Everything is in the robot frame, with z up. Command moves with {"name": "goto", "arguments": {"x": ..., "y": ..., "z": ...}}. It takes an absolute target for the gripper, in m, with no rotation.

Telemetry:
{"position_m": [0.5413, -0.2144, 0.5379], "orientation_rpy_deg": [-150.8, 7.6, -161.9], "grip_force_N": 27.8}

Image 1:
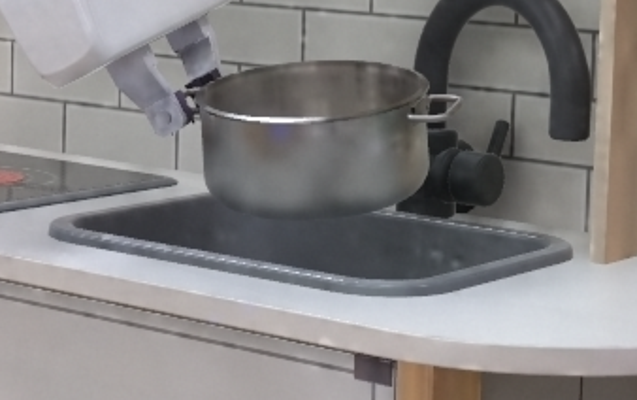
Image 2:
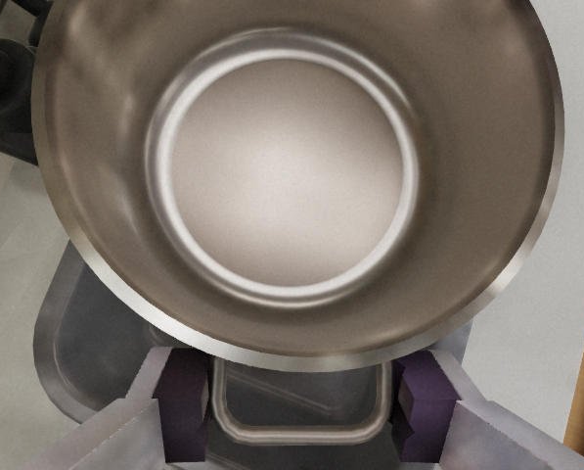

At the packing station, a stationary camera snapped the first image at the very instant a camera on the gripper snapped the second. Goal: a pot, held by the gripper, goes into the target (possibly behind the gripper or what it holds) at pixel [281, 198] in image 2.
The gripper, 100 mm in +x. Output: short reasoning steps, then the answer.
Now at [0.5413, -0.2144, 0.5379]
Move by [0.1000, 0.0000, 0.0000]
x: 0.5413 + 0.1000 = 0.6413
y: -0.2144 + 0.0000 = -0.2144
z: 0.5379 + 0.0000 = 0.5379
So: {"name": "goto", "arguments": {"x": 0.6413, "y": -0.2144, "z": 0.5379}}
